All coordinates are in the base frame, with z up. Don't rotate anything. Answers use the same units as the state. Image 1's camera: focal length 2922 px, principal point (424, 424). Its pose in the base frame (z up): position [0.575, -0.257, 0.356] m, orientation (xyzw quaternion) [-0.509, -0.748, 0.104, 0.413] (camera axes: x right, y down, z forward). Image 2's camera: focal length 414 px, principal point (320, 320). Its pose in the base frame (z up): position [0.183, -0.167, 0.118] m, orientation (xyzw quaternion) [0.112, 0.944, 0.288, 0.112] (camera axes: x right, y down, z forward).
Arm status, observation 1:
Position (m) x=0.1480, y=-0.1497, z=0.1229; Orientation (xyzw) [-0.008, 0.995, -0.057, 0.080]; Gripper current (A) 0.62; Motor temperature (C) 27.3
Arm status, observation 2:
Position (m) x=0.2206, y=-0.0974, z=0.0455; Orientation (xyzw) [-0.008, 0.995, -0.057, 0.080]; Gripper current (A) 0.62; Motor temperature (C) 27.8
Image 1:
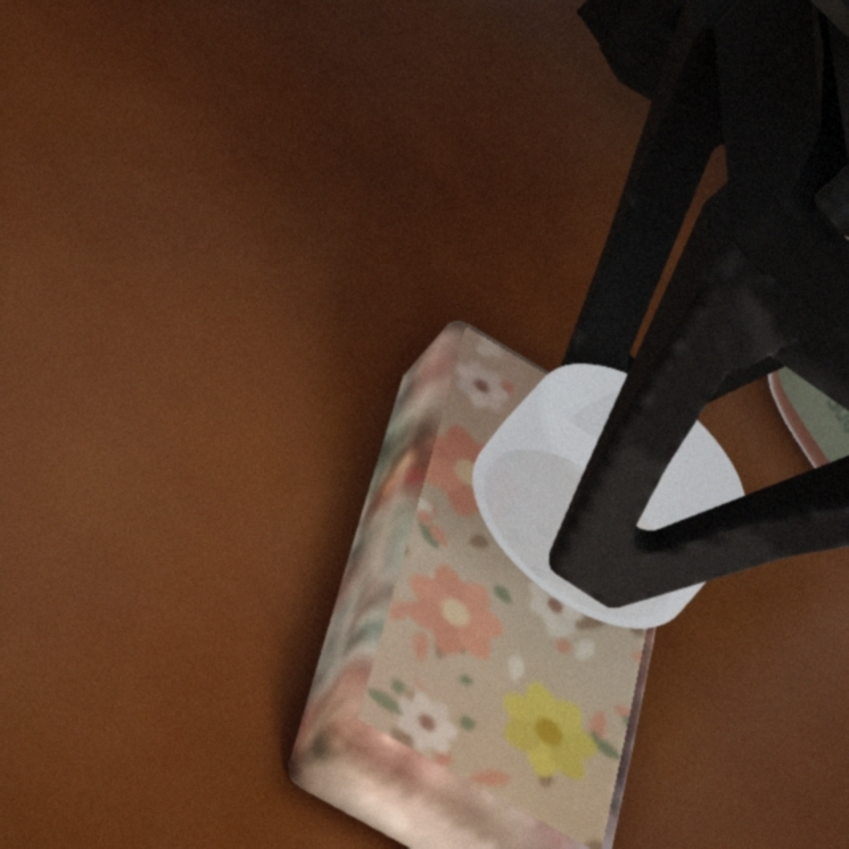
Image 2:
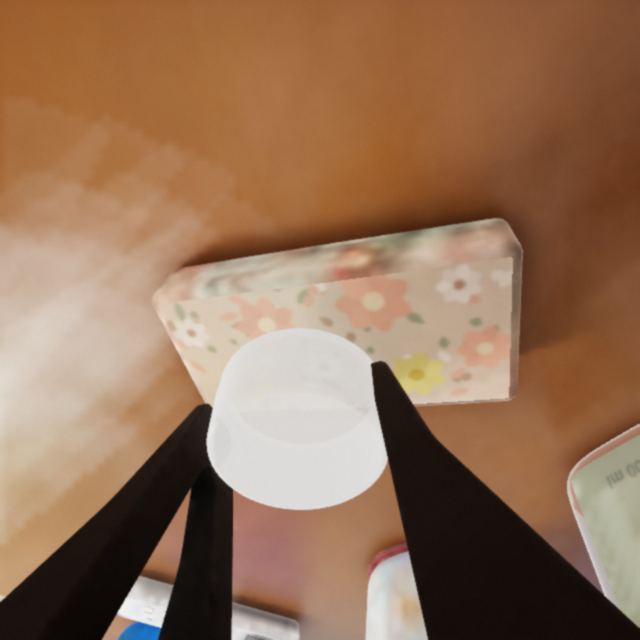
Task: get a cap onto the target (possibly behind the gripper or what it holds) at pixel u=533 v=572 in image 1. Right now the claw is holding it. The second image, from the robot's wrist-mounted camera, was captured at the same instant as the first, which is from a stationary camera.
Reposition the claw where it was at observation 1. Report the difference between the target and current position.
x=-0.0726, y=-0.0523, z=0.0774

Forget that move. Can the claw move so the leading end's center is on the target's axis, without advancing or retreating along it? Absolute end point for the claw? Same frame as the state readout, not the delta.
x=0.2144, y=-0.0955, z=0.0455

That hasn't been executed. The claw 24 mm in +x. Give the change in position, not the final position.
x=0.0240, y=0.0000, z=0.0000
